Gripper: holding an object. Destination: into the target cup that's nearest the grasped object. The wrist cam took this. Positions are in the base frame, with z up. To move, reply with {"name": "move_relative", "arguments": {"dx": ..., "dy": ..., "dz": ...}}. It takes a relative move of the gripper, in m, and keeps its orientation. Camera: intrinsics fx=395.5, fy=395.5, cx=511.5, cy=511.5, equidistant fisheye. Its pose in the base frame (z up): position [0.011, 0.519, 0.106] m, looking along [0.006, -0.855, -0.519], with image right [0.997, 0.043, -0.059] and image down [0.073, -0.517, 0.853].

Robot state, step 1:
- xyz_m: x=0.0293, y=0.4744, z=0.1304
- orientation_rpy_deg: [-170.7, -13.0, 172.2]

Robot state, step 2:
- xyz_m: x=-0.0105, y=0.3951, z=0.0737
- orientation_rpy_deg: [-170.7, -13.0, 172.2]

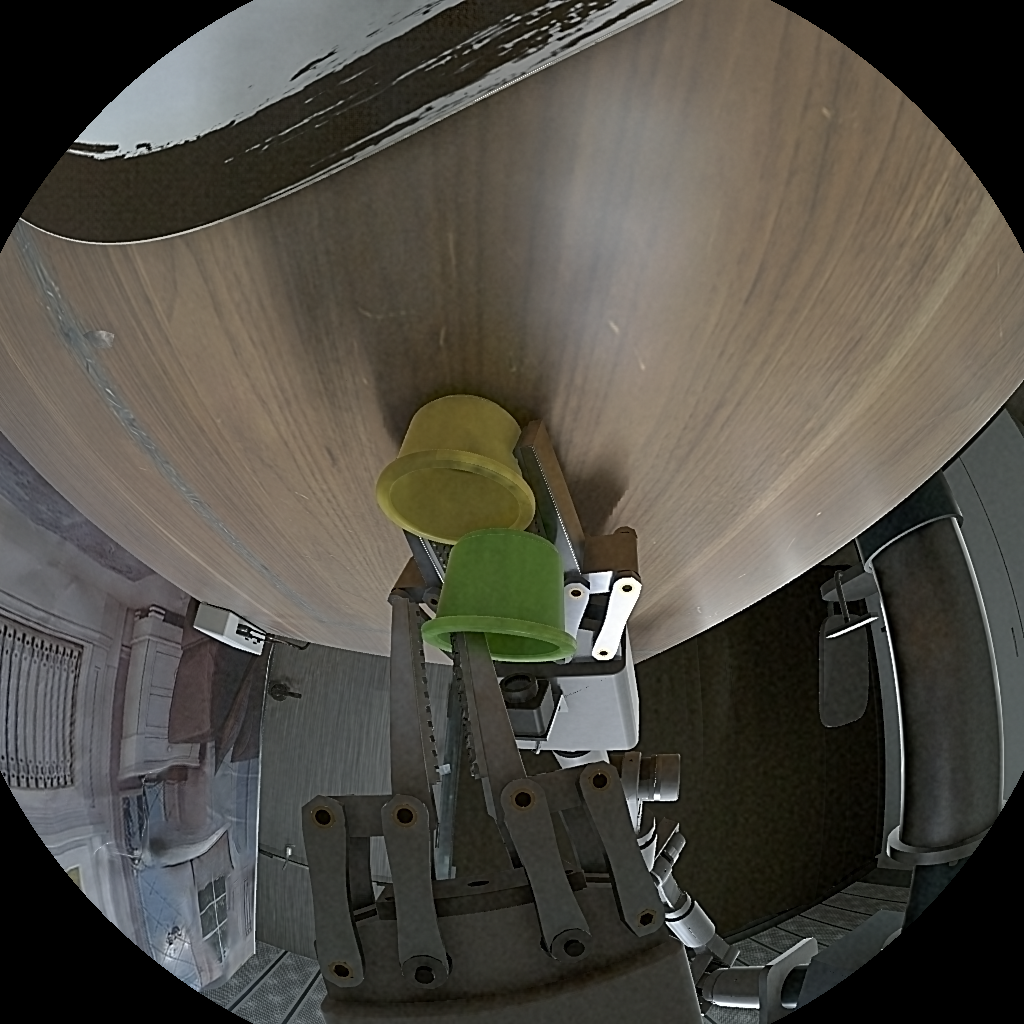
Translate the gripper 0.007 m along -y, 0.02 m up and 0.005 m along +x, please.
{"name": "move_relative", "arguments": {"dx": 0.0050, "dy": -0.0070, "dz": 0.0200}}
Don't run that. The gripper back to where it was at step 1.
{"name": "move_relative", "arguments": {"dx": 0.0398, "dy": 0.0793, "dz": 0.0567}}
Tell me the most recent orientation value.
[-170.7, -13.0, 172.2]
